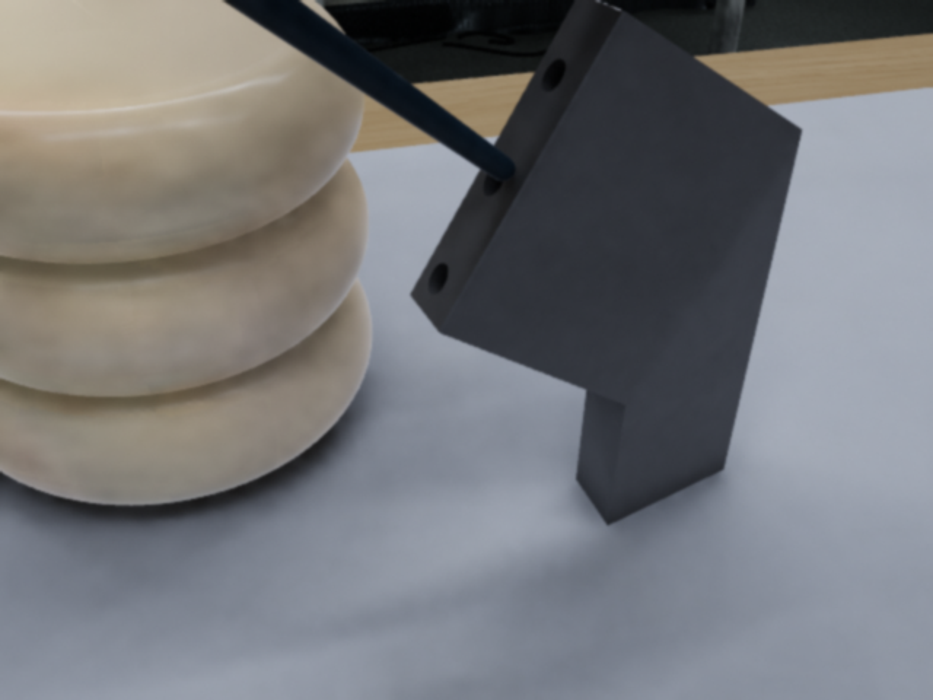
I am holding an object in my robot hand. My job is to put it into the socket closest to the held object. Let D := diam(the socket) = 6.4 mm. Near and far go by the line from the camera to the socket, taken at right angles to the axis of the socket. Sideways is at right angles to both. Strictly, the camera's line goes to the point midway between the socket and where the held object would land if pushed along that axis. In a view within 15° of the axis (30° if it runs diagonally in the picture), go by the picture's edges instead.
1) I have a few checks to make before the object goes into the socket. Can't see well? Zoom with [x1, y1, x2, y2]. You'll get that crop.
[430, 50, 610, 230]
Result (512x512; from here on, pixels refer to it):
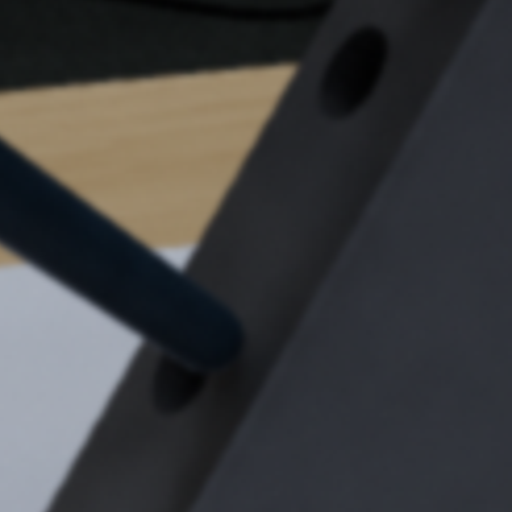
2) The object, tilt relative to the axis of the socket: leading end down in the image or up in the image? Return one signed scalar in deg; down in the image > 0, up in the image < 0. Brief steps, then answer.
Leading end at [232, 354]
10 mm back along its center line: [115, 272]
If it were straight, that would be at [106, 290]
The difference has a component of 19.6 px up in the image
At about 16.54 px/mm, that's 19.6 / 16.54 = 1.2 mm
Its rear end leans asin(1.2 / 10) = 7° that way, so its leading end points down in the image
So: 7
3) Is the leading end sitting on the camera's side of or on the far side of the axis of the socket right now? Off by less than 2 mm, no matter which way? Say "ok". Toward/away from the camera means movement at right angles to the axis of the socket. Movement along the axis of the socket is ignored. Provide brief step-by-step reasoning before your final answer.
Leading end at [232, 354], socket at [182, 369]
Gap along the axis ≈ 0.6 mm
Pushed straight in, it lands at [240, 357]
Its miss has a component of 45.9 px towards the camera
Scale that way ≈ 7.94 px/mm
Offset = 45.9 / 7.94 = 5.8 mm
So: camera's side
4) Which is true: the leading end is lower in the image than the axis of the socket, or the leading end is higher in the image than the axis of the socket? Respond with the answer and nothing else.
higher
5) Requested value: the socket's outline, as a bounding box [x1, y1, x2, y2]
[151, 323, 214, 415]
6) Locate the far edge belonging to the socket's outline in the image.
[161, 358]
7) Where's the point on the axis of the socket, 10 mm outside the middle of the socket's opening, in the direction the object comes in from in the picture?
[59, 308]
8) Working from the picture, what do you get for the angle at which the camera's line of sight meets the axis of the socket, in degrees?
60°
